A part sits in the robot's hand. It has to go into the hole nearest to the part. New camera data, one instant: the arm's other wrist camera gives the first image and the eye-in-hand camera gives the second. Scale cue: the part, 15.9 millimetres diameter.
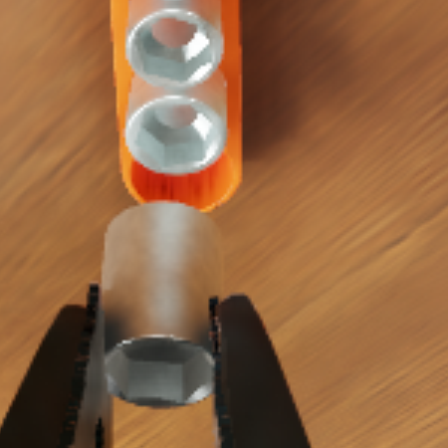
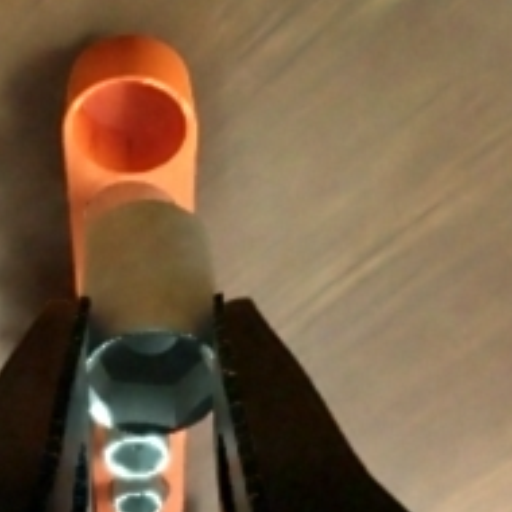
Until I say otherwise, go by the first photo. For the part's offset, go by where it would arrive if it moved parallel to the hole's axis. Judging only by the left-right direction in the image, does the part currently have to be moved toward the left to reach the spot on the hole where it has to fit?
No
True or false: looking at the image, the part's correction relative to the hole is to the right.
True
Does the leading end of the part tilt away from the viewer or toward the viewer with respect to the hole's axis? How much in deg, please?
toward, 5 degrees
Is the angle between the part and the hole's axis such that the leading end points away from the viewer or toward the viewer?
toward
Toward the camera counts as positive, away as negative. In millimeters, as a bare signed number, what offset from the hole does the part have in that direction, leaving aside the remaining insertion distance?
5
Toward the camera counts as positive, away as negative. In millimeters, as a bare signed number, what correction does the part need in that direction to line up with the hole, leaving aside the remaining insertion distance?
-5
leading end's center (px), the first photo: (163, 238)
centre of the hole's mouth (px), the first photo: (182, 175)
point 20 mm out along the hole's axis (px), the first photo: (180, 273)
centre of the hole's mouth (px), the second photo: (129, 129)
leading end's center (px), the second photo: (148, 249)
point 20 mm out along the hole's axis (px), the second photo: (130, 232)
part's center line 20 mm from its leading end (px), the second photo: (152, 380)
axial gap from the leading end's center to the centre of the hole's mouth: 18 mm
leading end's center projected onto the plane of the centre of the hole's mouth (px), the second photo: (145, 155)
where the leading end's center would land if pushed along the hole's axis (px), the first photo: (167, 151)
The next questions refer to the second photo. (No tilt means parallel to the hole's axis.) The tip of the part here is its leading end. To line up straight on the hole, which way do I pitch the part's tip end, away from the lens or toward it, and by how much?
Toward the lens, 5°
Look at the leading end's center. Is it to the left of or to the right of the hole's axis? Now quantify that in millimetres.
right, 2 mm
